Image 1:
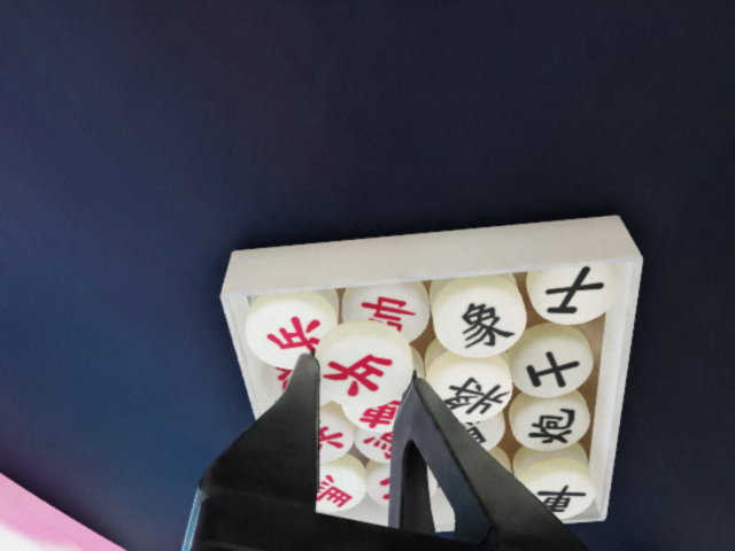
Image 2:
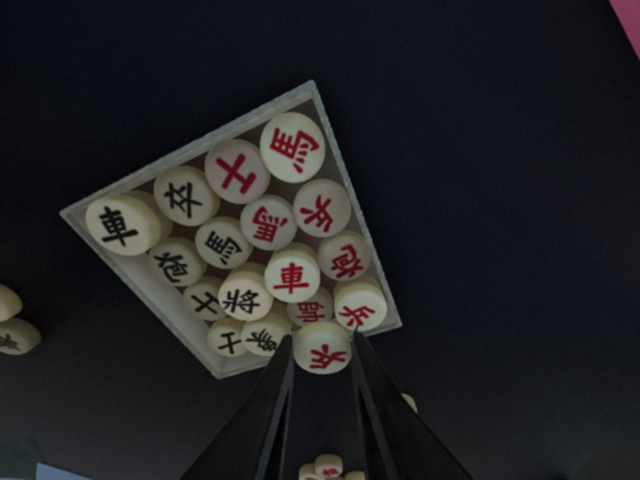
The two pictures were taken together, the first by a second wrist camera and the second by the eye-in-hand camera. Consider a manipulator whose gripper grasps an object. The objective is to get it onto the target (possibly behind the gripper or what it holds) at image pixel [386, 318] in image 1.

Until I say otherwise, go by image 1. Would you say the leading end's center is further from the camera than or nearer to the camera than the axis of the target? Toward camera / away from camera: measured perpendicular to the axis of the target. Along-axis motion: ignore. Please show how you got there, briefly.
Image 1: leading end at (363, 353), target at (386, 318)
Image 2: leading end at (322, 339), target at (309, 311)
Let g be the gap along the axis, d the offset away from image 1's camera, and s the offset to the right in image 1
s ≈ -6.7 mm
In image 1 it looks 9.6 mm out along the axis: 0.63 g + 0.78 d + 0.02 s = 9.6
In image 2 it looks 12.4 mm out along the axis: 0.68 g - 0.68 d + 0.28 s = 12.4
Solving: g = 18.5 mm, d = -2.5 mm
Answer: nearer
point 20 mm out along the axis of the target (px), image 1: (387, 363)
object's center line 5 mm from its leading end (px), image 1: (363, 366)
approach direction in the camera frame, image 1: [0.00, -0.58, 0.81]
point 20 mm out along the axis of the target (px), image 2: (307, 341)
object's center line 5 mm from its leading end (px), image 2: (322, 348)
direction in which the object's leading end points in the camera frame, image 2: [0.02, -0.42, 0.91]
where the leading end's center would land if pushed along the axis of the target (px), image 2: (322, 312)
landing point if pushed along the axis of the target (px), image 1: (363, 312)
